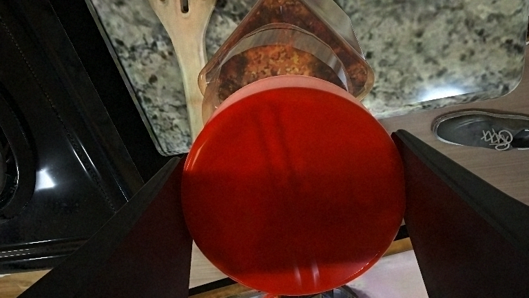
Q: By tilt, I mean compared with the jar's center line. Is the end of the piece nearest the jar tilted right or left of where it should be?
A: left
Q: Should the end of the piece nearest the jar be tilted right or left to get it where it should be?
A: right
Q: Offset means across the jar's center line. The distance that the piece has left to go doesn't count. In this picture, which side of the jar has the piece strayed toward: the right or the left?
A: It has strayed toward the right.
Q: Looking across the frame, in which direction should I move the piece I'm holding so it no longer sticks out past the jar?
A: To the left.
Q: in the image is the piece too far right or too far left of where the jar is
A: too far right
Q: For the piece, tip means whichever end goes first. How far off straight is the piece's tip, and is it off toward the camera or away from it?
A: 14°, away from the camera
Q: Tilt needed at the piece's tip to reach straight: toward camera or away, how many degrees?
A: Toward, 14°
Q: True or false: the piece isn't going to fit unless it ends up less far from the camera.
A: True
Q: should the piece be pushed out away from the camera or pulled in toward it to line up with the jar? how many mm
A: pulled in toward the camera, 6.0 mm
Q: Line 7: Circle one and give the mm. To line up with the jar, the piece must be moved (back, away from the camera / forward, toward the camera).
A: Forward, toward the camera, 6.0 mm
